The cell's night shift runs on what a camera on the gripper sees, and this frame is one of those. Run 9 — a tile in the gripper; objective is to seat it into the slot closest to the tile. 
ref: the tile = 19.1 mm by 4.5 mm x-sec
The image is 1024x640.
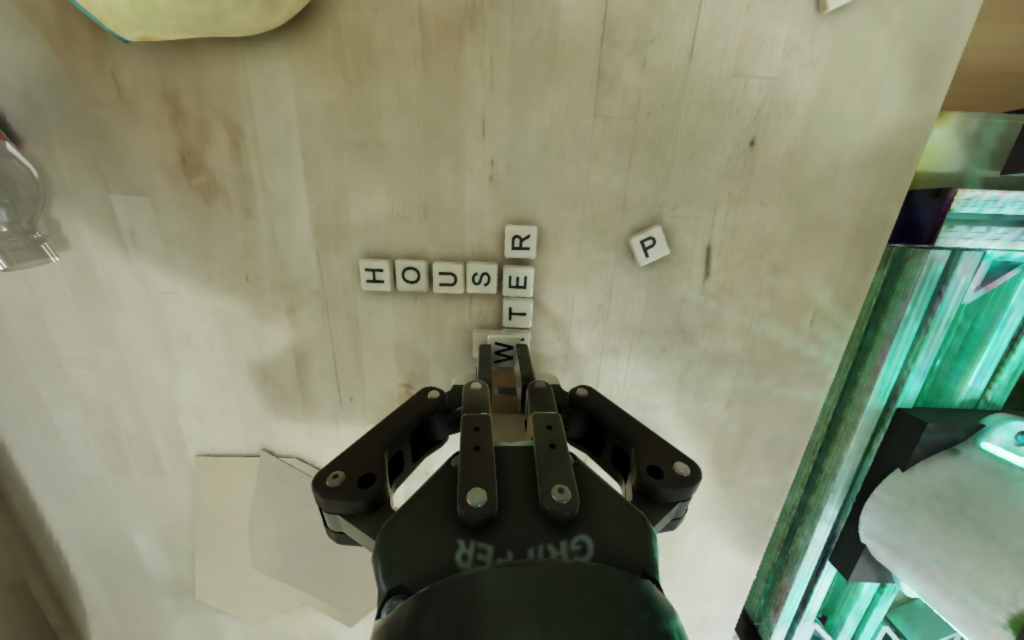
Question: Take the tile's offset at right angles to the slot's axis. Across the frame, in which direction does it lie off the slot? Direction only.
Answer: left
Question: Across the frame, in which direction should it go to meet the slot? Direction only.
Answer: right
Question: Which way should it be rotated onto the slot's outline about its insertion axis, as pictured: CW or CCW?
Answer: CW
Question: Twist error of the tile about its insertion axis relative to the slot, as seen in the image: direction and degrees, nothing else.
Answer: counterclockwise 5.4°
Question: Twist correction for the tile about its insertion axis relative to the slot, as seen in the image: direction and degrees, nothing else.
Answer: clockwise 5.4°
